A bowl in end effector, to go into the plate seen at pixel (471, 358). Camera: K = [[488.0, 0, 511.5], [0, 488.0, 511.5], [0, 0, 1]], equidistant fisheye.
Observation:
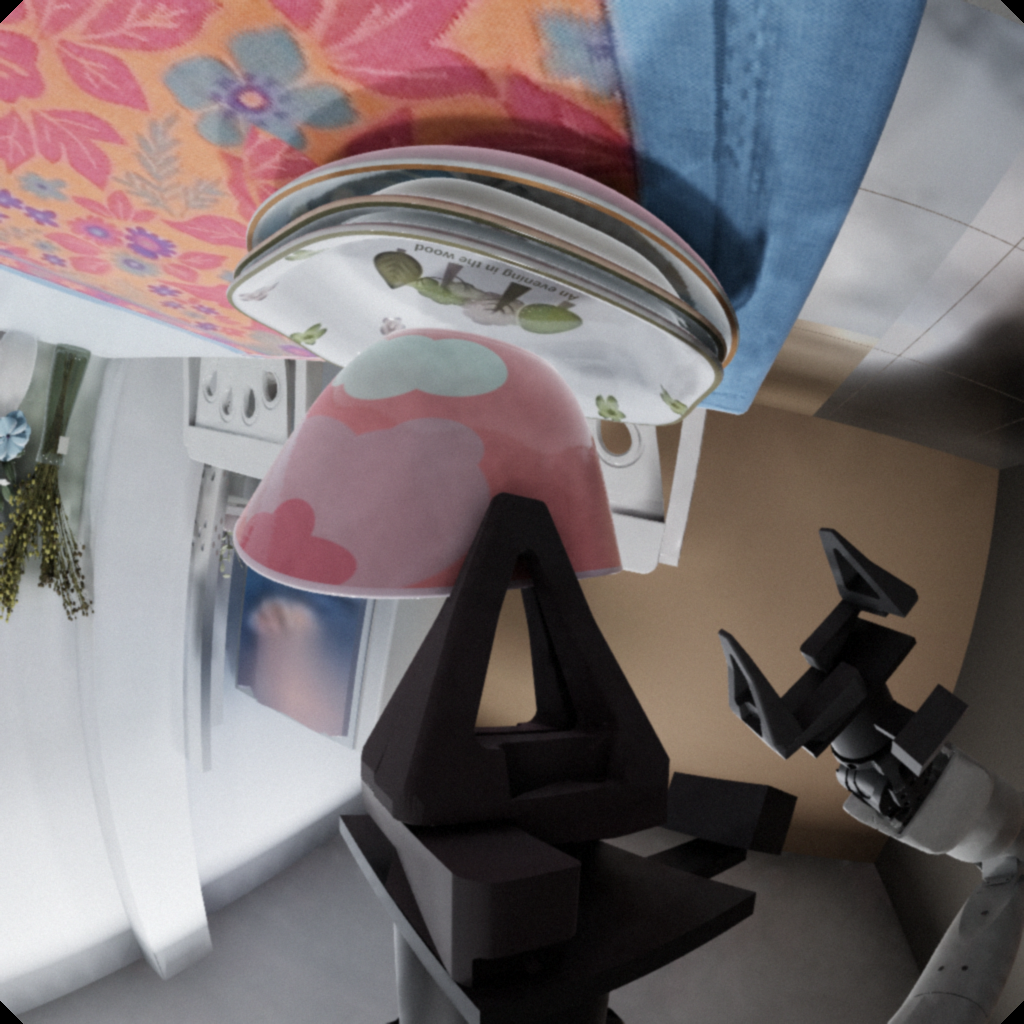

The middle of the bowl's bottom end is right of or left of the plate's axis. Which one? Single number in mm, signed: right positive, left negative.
0

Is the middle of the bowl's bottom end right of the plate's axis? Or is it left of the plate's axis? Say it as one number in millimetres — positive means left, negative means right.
0

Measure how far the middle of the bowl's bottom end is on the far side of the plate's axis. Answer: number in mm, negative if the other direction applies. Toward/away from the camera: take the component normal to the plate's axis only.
-11

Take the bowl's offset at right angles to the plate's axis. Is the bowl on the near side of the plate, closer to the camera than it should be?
Yes

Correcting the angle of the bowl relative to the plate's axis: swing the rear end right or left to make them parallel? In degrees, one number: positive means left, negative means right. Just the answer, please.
+1

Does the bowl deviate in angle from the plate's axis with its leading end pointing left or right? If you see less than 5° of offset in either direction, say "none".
none
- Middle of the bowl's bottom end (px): (471, 359)
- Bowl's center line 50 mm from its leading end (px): (443, 486)
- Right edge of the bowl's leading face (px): (558, 380)
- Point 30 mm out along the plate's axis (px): (454, 428)
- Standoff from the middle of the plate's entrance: 4 mm
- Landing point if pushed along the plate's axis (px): (473, 351)
